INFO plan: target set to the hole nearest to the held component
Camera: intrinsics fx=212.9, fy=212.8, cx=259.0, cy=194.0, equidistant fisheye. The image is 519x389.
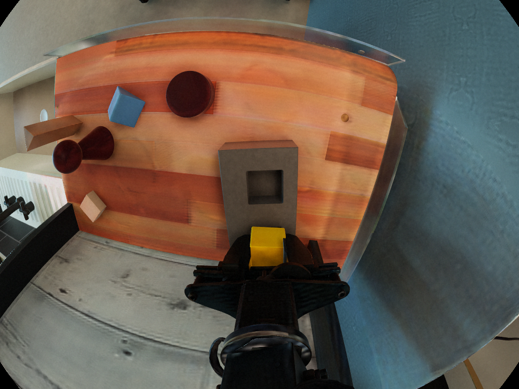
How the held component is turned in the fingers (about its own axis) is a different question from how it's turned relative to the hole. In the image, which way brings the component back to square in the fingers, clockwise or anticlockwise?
anticlockwise

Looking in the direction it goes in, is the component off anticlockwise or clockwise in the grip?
clockwise

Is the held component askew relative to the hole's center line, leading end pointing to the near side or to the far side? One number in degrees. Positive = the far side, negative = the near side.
0

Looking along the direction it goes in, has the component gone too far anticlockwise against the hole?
No

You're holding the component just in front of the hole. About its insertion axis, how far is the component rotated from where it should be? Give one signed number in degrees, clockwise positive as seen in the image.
+5°

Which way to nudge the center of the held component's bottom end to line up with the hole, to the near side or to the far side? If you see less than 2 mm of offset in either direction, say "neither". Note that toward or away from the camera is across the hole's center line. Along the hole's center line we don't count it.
Far side

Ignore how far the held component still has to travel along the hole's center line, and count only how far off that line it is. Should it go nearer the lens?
No

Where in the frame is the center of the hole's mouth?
(266, 240)

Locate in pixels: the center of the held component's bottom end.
(267, 239)

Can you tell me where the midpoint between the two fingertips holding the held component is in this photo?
(267, 247)

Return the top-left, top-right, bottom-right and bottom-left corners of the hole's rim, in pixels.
(249, 227), (283, 226), (282, 252), (251, 253)

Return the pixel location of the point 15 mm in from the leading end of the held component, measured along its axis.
(267, 250)

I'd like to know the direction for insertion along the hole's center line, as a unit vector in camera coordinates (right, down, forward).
[0.01, -0.41, 0.91]

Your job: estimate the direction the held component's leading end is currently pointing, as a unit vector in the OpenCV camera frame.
[0.02, -0.42, 0.91]

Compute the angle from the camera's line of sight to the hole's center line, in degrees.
37

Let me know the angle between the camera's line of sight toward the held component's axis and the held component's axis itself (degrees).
37

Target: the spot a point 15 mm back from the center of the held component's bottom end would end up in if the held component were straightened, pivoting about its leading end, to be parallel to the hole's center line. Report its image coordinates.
(267, 250)

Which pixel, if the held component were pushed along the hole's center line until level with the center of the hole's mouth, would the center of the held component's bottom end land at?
(267, 236)
